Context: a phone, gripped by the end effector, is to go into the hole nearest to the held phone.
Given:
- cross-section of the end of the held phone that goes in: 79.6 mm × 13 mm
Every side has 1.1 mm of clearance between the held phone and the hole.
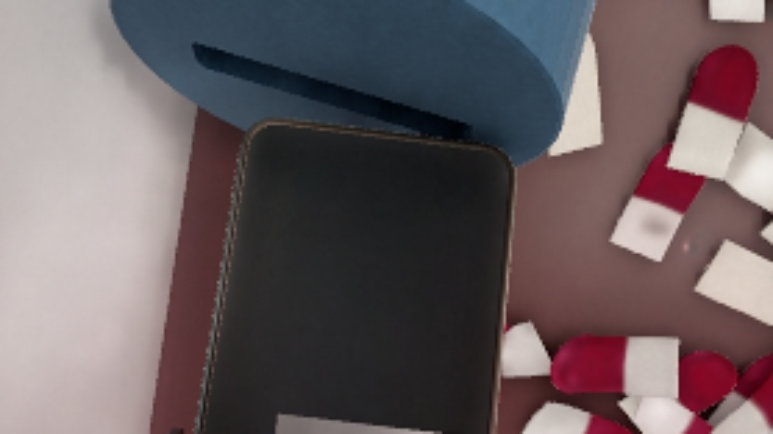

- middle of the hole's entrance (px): [332, 94]
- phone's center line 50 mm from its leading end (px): [359, 302]
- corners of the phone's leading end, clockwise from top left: [262, 111], [504, 142], [491, 161], [265, 131]
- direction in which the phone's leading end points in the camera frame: [0.13, -0.98, 0.16]
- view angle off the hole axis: 68°
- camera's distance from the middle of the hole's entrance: 19.2 cm
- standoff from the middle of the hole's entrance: 7 mm
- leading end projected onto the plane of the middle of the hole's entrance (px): [386, 116]

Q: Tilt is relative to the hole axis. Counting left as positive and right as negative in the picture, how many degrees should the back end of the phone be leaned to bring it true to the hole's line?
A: 8°

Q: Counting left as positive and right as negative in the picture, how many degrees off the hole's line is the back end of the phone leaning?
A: -8°

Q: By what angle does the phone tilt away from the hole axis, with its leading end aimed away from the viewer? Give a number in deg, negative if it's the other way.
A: 7

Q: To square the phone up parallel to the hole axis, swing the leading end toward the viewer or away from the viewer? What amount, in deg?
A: toward, 7°

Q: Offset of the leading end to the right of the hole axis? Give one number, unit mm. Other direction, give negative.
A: 17

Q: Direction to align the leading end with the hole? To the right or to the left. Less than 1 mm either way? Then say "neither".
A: left

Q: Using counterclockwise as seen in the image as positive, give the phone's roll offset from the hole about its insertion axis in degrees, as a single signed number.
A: 4

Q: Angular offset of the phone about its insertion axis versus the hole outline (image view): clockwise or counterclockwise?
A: counterclockwise

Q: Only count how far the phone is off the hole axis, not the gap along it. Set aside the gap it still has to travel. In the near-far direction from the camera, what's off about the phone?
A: It's too far from the camera.

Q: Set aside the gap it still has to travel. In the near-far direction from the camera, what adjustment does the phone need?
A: Move it nearer the camera.
